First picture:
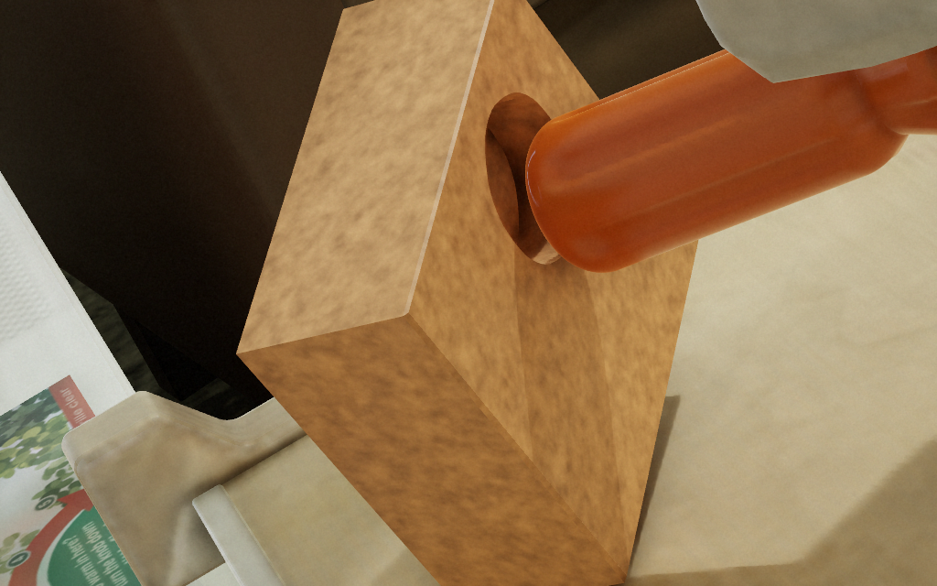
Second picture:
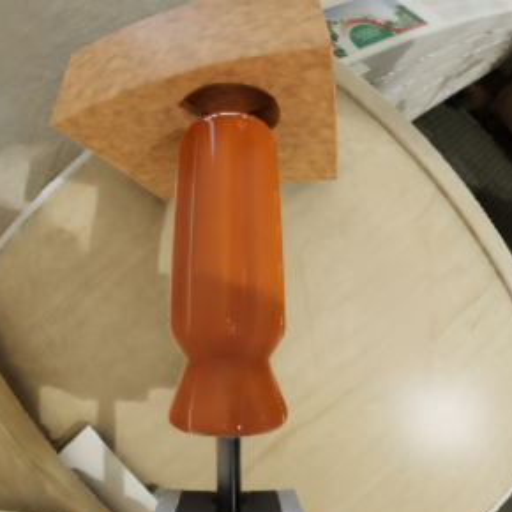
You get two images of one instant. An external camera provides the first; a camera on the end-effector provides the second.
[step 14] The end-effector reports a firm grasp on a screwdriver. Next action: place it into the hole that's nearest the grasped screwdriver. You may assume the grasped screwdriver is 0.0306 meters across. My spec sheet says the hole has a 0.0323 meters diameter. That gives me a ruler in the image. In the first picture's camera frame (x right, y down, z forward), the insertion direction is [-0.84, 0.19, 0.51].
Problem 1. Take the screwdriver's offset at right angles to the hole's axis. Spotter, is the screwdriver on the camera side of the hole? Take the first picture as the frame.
No
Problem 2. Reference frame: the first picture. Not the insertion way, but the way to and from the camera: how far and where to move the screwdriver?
3 mm closer to the camera
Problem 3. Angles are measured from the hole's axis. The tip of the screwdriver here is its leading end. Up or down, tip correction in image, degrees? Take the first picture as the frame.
Up 7°
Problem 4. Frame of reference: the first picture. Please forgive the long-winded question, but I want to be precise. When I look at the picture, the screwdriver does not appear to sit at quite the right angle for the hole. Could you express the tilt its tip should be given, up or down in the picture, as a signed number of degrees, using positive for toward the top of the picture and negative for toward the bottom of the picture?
+7°
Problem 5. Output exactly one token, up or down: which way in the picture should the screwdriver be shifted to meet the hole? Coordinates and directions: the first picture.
up
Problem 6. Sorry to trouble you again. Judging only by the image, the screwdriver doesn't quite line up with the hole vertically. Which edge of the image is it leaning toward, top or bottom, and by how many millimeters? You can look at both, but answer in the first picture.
Bottom, 6 mm
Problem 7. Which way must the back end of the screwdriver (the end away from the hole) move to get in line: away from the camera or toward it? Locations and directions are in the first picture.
Away from the camera
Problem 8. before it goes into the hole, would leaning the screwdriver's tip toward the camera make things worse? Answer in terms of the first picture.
no
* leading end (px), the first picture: (565, 202)
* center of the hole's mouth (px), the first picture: (531, 178)
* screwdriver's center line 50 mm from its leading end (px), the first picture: (788, 114)
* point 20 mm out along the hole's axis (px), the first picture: (625, 155)
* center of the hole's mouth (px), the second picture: (228, 115)
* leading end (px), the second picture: (228, 136)
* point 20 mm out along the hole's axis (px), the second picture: (228, 168)
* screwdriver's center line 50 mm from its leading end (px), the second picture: (227, 282)
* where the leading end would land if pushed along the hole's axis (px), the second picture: (228, 126)
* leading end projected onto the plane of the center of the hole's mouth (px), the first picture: (545, 206)
